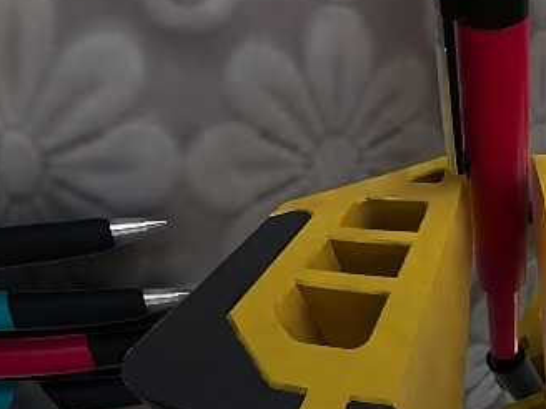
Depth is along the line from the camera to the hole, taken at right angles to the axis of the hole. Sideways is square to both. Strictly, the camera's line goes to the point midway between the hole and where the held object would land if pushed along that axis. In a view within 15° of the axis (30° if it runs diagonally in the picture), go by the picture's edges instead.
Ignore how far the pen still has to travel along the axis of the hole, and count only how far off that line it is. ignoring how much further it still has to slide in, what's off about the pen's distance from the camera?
it's too far
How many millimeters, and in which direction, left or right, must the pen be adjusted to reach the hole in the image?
1 mm, left
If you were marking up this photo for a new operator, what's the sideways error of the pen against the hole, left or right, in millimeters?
Right, 1 mm
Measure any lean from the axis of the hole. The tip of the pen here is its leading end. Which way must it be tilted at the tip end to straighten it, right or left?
right
